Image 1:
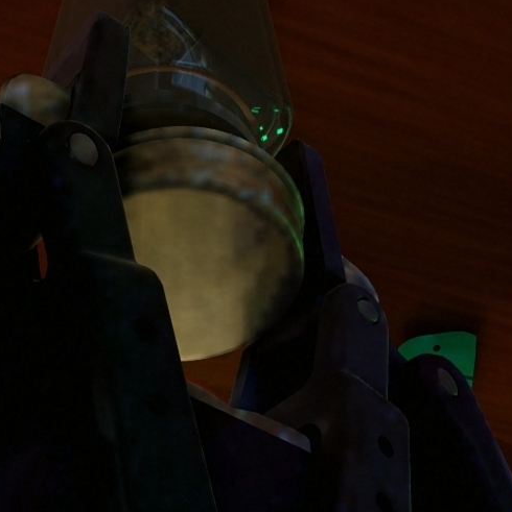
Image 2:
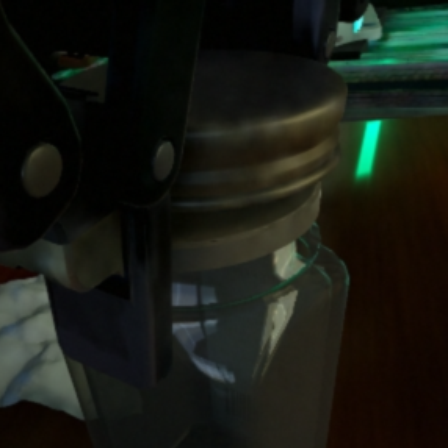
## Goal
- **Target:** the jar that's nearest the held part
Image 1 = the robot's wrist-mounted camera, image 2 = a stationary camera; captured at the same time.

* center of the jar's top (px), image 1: (156, 206)
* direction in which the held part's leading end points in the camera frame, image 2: [0.06, 0.78, 0.62]
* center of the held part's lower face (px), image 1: (178, 229)

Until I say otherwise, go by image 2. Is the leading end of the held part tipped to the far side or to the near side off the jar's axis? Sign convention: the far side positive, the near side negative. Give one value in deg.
2

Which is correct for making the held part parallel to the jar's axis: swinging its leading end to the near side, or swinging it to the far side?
near side
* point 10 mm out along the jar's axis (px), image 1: (158, 242)
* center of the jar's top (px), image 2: (191, 187)
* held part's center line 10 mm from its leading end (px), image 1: (178, 272)
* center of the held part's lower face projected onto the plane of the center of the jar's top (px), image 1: (176, 212)
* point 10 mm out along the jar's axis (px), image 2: (185, 131)
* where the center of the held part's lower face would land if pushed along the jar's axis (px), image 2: (197, 177)

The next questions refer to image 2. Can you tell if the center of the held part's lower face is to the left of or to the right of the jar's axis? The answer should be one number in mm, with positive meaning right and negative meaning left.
1.2
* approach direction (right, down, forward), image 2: [0.15, 0.80, 0.58]

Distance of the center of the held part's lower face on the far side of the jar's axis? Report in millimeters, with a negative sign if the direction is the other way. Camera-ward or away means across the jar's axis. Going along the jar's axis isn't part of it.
3.8

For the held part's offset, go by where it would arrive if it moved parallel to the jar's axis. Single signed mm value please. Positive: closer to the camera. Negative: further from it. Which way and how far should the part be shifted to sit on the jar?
3.8
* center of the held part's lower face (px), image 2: (194, 151)
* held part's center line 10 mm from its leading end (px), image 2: (194, 92)
